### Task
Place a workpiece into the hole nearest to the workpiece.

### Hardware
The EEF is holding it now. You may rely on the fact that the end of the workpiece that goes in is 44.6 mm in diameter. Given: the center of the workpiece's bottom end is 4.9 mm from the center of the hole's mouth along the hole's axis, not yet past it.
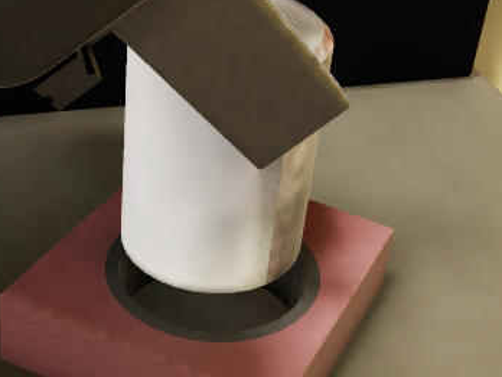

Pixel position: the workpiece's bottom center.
(211, 238)
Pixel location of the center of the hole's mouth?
(214, 268)
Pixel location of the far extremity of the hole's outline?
(220, 213)
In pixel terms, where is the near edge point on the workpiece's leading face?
(205, 296)
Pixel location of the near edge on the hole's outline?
(207, 332)
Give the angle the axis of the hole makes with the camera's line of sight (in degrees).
51
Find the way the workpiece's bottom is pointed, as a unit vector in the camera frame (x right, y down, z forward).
[-0.15, 0.84, 0.52]
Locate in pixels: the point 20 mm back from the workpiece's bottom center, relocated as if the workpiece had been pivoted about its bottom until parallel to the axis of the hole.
(218, 172)
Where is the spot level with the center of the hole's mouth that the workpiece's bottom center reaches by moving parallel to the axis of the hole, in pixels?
(210, 253)
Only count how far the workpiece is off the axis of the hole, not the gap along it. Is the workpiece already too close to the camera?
No
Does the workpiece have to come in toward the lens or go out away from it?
in
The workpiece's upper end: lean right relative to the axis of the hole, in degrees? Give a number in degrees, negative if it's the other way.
0
